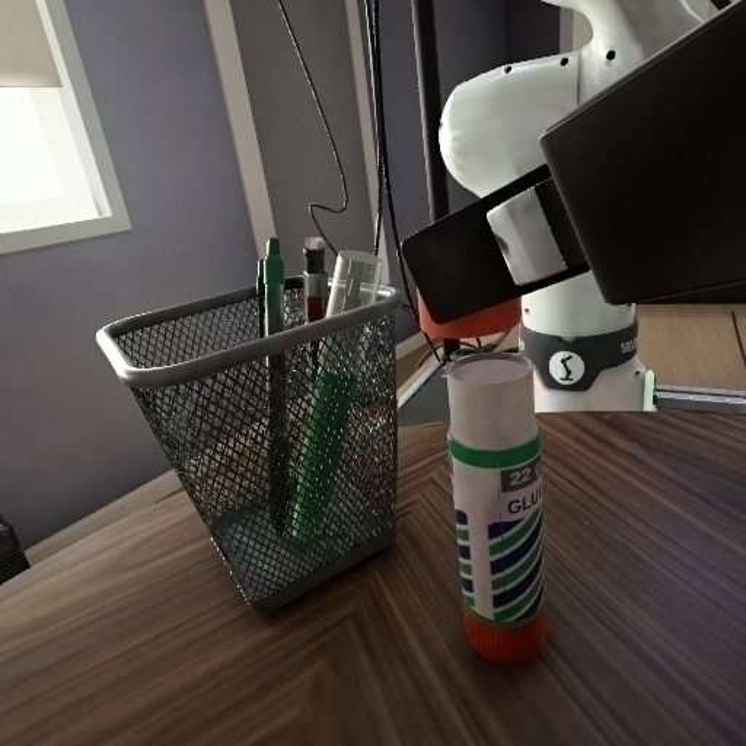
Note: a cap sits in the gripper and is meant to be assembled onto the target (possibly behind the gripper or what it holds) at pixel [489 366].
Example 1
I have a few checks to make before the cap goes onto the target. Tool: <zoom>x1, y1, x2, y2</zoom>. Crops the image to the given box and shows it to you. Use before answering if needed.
<zoom>350, 240, 570, 460</zoom>
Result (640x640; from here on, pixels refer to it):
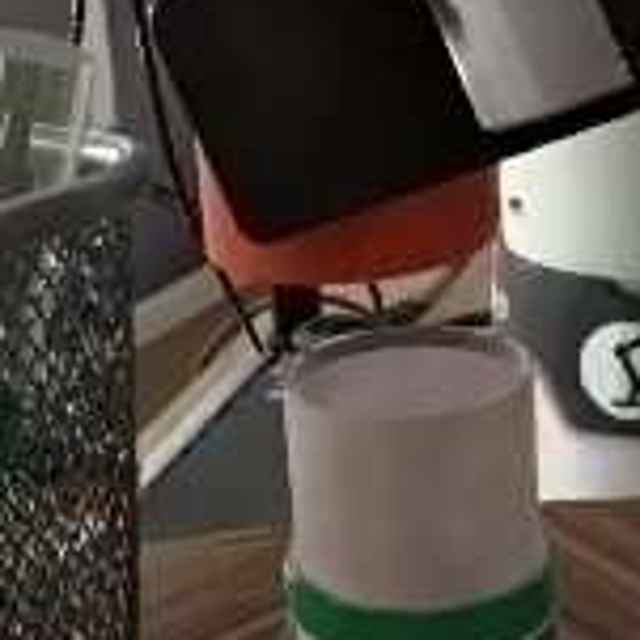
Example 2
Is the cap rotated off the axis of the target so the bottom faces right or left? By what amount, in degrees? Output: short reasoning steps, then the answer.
Bottom at (350, 240)
10 mm back along its center line: (342, 133)
If it were straight, that would be at (342, 133)
The difference has a component of 0.2 px left
At about 11.4 px/mm, that's 0.2 / 11.4 = 0.0 mm
Its top leans asin(0.0 / 10) = 0° that way
=> 0°
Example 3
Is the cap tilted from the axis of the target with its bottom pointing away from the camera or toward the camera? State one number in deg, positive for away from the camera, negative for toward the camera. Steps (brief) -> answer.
Bottom at (350, 240)
10 mm back along its center line: (342, 133)
If it were straight, that would be at (342, 133)
The difference has a component of 0.0 px away from the camera
At about 2.51 px/mm, that's 0.0 / 2.51 = 0.0 mm
Its top leans asin(0.0 / 10) = 0° that way
=> 0
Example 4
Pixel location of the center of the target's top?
(405, 368)
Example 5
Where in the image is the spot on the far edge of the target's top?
(401, 325)
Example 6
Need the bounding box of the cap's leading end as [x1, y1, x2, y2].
[208, 200, 498, 286]
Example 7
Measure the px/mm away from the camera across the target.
3.9
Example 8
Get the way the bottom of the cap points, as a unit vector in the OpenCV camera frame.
[0.14, 0.92, 0.36]
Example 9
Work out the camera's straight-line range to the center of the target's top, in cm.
14.4 cm
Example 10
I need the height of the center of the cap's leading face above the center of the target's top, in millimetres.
12.9
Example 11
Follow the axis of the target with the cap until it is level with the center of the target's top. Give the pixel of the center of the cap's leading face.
(359, 370)
